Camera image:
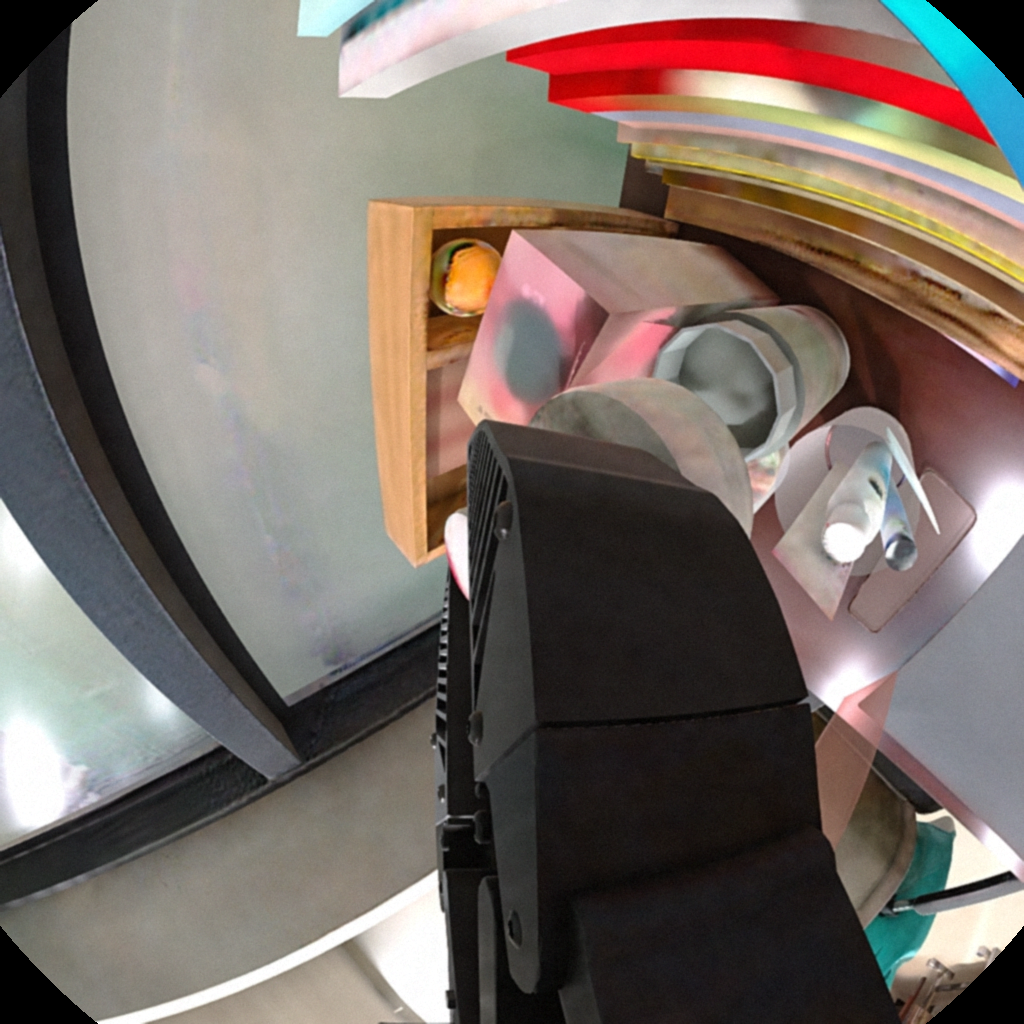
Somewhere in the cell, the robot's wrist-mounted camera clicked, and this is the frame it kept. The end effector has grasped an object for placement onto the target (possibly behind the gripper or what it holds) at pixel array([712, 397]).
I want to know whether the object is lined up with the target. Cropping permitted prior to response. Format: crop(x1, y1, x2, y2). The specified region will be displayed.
crop(330, 140, 880, 690)
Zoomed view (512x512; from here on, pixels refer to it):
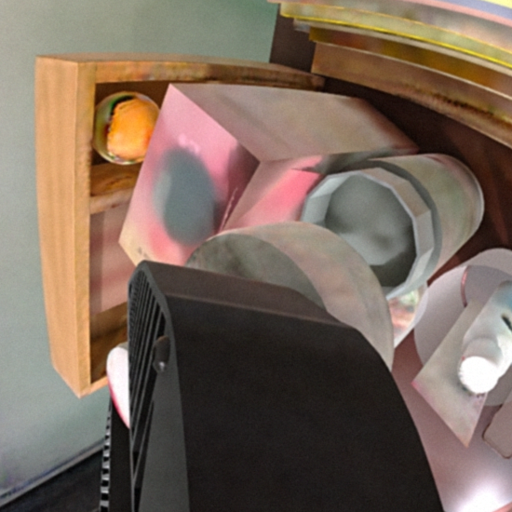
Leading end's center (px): (297, 330)
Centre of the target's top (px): (355, 240)
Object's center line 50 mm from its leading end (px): (149, 386)
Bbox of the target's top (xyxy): [299, 171, 419, 304]
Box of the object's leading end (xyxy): [224, 221, 393, 429]
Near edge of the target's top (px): (408, 206)
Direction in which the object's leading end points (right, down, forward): [0.81, -0.26, 0.53]
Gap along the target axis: 60.6 mm
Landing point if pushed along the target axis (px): (380, 273)
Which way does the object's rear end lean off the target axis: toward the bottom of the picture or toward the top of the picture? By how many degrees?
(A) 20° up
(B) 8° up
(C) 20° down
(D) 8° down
B
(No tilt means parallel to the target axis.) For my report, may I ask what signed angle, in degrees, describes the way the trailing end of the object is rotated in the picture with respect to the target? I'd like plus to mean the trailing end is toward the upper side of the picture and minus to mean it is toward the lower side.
+8°
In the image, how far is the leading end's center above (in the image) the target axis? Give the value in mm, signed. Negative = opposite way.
-16.2
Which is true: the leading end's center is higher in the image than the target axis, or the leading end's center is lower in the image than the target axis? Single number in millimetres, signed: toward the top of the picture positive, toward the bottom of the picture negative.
-16.2
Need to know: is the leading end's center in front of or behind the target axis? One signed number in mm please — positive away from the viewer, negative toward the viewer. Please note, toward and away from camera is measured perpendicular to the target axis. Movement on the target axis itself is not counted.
-2.4
